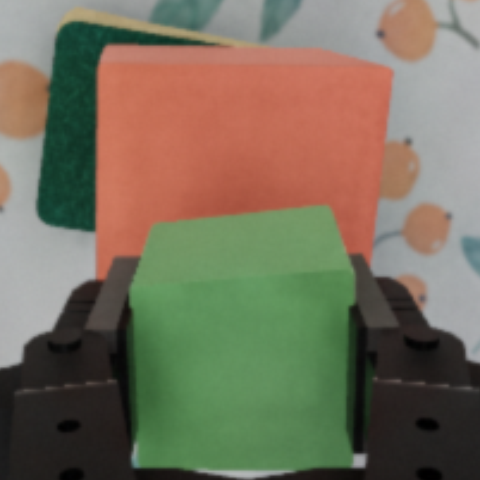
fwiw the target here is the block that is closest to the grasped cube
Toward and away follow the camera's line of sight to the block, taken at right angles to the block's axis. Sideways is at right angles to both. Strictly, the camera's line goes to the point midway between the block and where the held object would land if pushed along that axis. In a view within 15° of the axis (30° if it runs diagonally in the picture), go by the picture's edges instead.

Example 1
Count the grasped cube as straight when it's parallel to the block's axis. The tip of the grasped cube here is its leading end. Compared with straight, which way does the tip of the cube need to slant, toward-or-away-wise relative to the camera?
Toward the camera
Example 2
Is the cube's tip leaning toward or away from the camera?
It's leaning away from the camera.
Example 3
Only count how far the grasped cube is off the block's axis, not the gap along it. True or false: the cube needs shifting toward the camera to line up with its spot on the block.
True
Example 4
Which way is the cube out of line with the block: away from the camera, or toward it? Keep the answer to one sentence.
It is out of line away from the camera.
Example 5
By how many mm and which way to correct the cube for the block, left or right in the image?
7.4 mm right
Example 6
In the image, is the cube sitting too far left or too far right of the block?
Left
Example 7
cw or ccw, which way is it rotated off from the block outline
ccw
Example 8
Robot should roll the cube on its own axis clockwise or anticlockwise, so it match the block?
clockwise
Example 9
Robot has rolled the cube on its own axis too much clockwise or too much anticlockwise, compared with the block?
anticlockwise
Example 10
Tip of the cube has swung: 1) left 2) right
2
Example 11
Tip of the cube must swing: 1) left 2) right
1
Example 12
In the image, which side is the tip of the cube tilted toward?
Right
